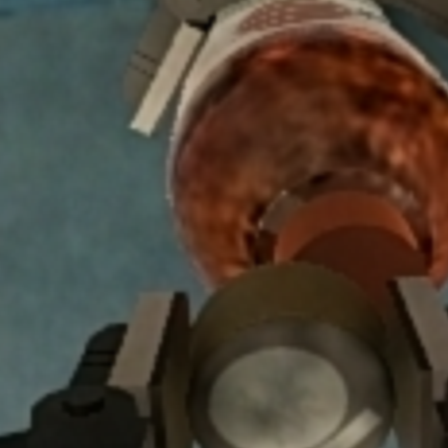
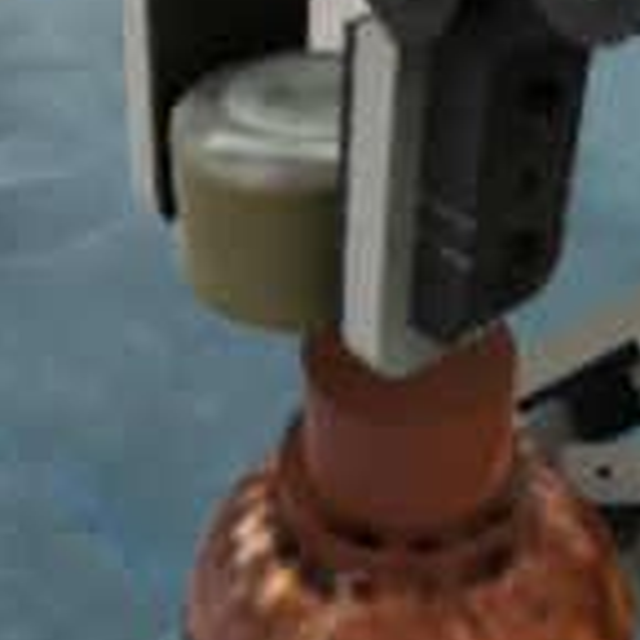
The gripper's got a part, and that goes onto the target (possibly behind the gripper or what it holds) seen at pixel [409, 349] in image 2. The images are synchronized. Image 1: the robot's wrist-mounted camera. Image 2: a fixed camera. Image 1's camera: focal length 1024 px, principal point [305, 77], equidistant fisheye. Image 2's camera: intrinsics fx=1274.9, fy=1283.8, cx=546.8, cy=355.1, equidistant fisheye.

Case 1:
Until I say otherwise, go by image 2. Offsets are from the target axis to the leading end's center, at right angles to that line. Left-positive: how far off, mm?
10.9 mm
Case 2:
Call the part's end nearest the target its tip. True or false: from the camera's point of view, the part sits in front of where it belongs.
False
